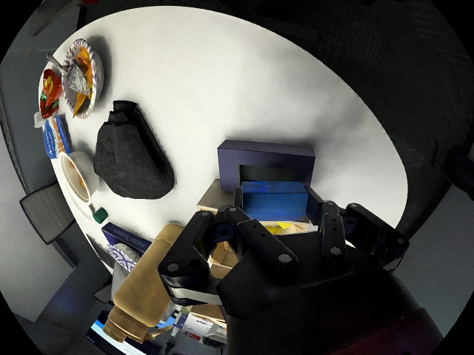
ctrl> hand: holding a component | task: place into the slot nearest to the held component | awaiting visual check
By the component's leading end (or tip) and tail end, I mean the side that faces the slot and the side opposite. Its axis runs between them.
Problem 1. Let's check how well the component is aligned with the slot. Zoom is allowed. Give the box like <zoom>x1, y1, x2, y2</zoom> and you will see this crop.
<zoom>210, 110, 350, 250</zoom>
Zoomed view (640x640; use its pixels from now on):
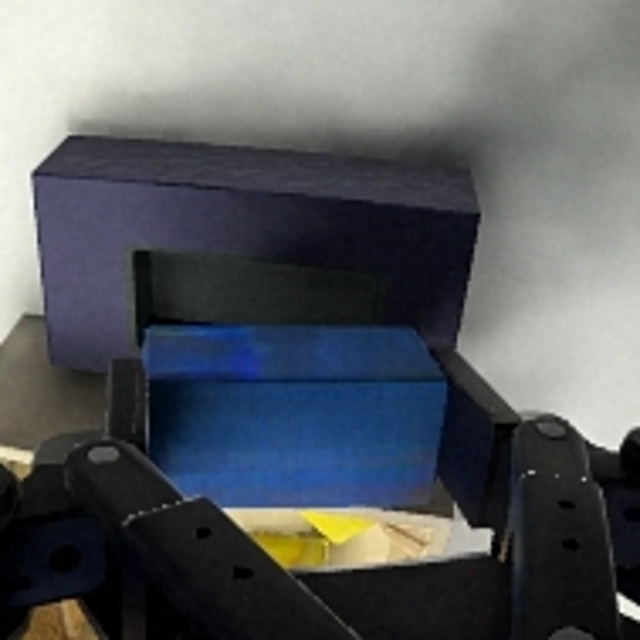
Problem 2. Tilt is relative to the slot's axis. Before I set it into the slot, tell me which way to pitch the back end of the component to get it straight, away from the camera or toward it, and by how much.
Away from the camera by 13.6°
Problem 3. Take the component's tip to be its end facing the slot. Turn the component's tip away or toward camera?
toward
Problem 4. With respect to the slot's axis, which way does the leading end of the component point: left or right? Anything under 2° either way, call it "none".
Left
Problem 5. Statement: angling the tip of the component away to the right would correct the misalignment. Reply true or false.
true
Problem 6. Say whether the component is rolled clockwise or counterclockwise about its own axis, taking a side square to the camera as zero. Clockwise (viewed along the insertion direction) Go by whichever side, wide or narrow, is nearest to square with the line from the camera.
Clockwise
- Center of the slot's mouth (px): [250, 313]
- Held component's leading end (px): [279, 386]
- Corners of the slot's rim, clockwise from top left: [132, 248], [378, 275], [363, 376], [136, 348]
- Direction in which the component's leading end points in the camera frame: [0.06, -0.34, 0.94]
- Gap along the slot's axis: 27 mm
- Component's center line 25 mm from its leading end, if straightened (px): [262, 460]
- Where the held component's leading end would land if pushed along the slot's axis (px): [292, 323]
